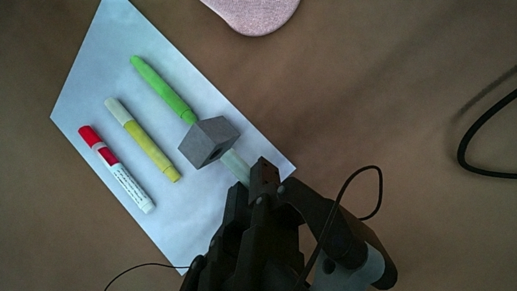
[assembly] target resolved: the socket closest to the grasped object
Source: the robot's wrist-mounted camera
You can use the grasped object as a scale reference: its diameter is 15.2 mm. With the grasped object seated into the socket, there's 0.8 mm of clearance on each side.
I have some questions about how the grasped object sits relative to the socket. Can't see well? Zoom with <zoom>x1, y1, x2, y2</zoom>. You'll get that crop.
<zoom>170, 100, 270, 200</zoom>
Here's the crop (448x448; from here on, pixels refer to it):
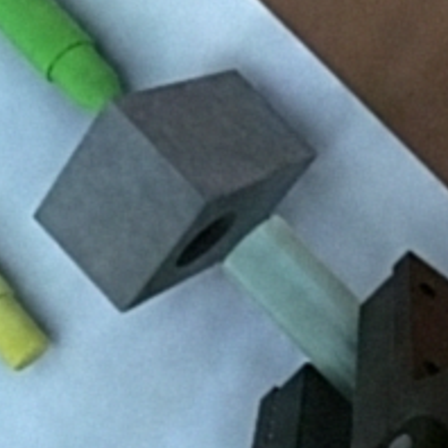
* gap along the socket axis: 8.5 mm

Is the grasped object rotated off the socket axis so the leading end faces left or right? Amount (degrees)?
left, 0.3 degrees
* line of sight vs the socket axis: 76.8 degrees
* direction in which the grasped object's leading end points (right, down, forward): [-0.70, -0.71, 0.09]
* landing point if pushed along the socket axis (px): (221, 211)
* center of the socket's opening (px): (207, 239)
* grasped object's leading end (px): (250, 241)

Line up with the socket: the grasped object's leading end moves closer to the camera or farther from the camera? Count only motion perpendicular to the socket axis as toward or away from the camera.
farther

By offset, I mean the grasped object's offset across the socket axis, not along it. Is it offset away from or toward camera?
Toward
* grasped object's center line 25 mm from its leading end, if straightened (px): (337, 333)
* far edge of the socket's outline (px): (213, 245)
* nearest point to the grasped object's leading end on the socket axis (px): (234, 268)
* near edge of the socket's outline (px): (199, 232)
